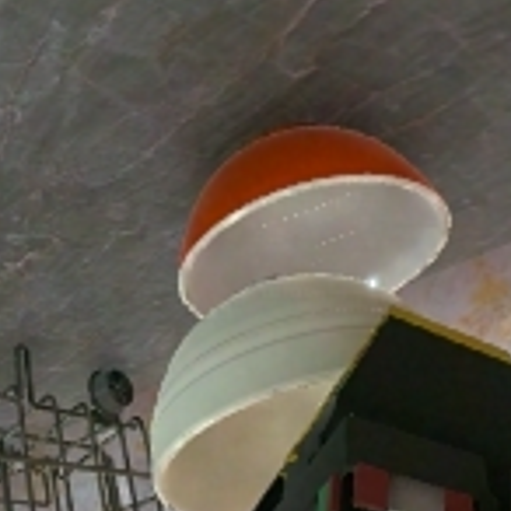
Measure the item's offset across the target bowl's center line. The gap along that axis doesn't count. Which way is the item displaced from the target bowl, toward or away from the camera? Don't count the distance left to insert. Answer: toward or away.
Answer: toward

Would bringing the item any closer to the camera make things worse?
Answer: Yes

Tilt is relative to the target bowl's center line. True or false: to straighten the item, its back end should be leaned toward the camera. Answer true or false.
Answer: false

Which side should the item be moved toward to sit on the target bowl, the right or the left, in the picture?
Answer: right

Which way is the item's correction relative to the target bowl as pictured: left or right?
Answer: Right
